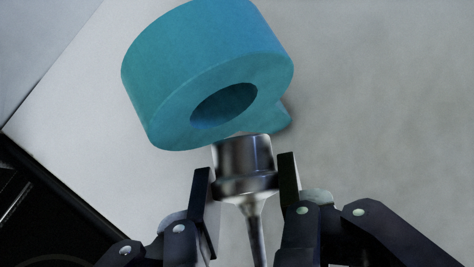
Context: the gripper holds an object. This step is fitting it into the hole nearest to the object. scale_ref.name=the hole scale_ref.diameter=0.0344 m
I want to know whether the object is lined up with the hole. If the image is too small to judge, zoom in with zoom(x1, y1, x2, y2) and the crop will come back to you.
zoom(120, 0, 380, 260)
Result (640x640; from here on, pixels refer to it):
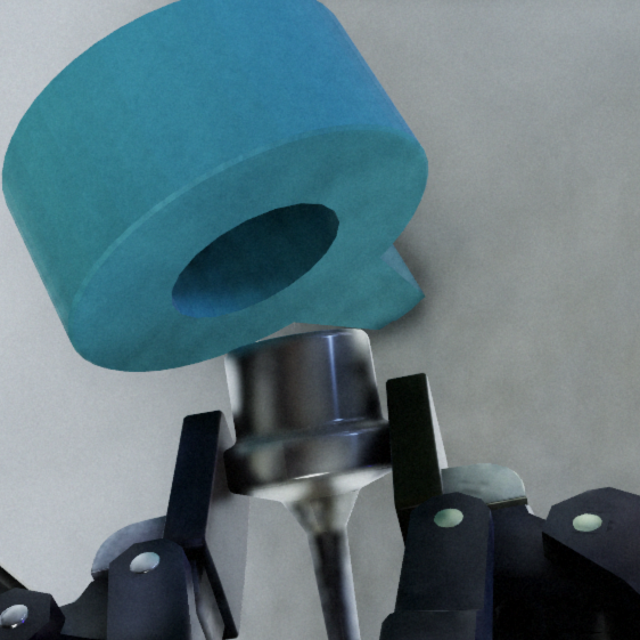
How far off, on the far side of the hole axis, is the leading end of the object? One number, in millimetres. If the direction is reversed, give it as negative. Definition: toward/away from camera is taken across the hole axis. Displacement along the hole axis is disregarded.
-3
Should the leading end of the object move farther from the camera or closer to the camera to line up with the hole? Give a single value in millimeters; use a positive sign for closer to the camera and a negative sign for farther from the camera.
-3
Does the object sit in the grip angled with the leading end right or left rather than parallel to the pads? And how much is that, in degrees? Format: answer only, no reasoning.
0.5 deg right
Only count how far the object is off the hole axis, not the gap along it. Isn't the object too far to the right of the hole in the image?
No
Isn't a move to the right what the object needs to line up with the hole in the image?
Yes
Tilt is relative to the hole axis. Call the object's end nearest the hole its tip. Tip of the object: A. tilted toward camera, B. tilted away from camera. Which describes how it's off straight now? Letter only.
A
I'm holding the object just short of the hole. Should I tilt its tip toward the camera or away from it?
Away from the camera.
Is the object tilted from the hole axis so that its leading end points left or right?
Right
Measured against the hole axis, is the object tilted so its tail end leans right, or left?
Left
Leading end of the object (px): (295, 341)
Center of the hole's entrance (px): (256, 263)
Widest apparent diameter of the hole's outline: 187 px
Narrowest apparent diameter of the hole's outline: 78 px
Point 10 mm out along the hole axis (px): (281, 306)
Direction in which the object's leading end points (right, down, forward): [-0.16, -0.98, 0.13]
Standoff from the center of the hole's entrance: 18 mm
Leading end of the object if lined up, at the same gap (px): (301, 343)
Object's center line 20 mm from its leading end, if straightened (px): (348, 438)
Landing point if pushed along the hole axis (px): (249, 260)
